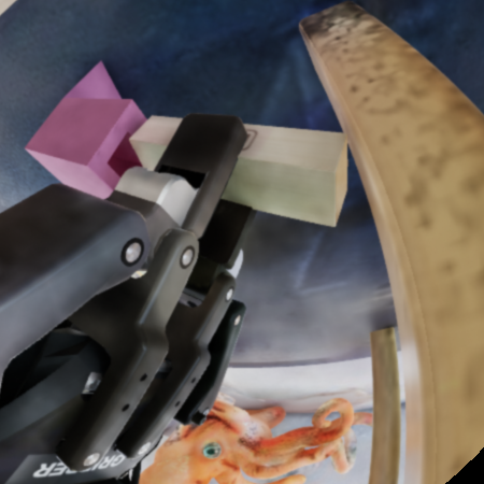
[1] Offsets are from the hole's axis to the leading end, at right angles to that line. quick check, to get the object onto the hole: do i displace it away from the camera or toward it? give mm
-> toward the camera, 2.6 mm
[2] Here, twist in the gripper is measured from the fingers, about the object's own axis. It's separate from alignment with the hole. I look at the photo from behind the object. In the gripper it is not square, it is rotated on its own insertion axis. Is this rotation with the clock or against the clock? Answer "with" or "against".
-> with
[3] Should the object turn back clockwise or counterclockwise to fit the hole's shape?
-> counterclockwise
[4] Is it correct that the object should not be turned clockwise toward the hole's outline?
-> Yes
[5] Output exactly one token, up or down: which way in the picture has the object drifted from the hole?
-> up
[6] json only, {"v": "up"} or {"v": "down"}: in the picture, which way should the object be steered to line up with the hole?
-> {"v": "down"}
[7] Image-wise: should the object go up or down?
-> Down
